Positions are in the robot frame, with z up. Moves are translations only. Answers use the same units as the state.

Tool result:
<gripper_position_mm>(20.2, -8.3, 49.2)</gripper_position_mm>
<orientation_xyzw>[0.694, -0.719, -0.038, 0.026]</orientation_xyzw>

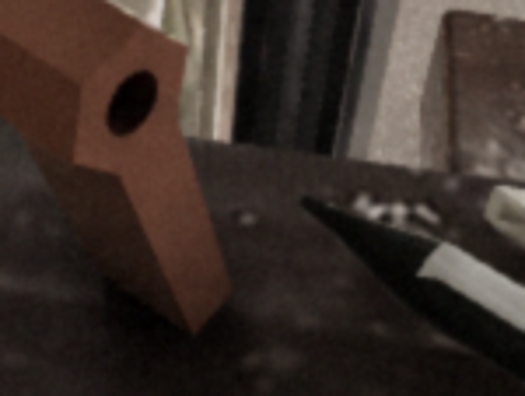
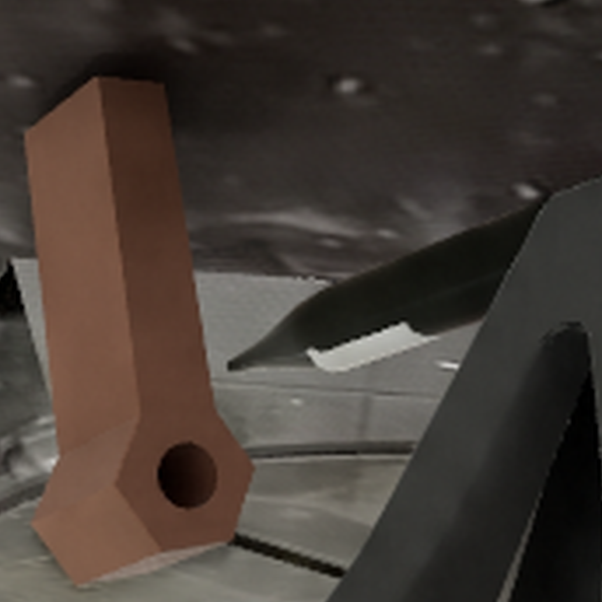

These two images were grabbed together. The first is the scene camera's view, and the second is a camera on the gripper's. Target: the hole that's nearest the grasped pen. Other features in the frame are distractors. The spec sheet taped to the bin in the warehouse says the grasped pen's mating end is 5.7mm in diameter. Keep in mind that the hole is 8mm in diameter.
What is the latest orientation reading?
[0.694, -0.719, -0.038, 0.026]
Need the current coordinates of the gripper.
(20.2, -8.3, 49.2)
